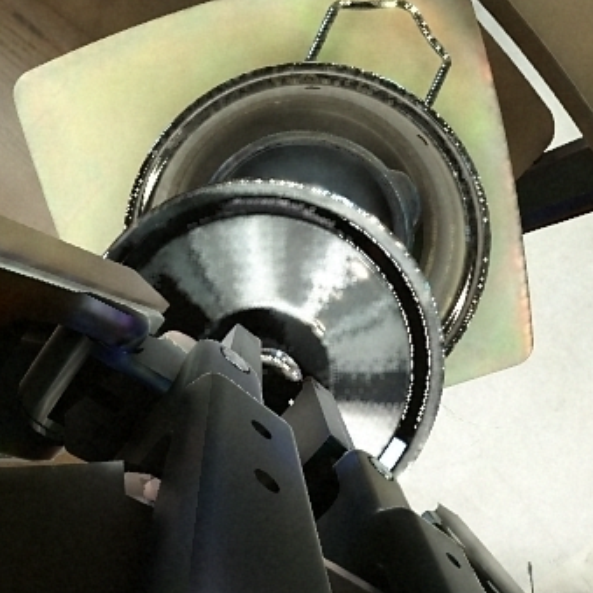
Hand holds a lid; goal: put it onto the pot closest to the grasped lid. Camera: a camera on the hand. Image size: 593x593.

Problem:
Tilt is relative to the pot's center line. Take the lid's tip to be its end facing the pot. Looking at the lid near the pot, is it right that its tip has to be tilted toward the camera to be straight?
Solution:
Yes
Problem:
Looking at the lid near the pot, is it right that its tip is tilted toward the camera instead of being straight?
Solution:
No
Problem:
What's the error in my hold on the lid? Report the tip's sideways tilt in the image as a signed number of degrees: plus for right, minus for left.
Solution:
-6.8°
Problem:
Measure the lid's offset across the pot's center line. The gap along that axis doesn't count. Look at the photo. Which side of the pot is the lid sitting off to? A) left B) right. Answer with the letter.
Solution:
A
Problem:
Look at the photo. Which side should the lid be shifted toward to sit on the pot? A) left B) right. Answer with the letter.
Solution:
B
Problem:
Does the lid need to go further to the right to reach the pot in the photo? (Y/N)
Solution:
Y
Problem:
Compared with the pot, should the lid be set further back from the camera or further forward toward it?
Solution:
Further forward
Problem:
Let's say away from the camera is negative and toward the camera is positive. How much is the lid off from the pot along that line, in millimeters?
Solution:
-25 mm
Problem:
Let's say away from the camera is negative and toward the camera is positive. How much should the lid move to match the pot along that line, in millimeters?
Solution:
+25 mm
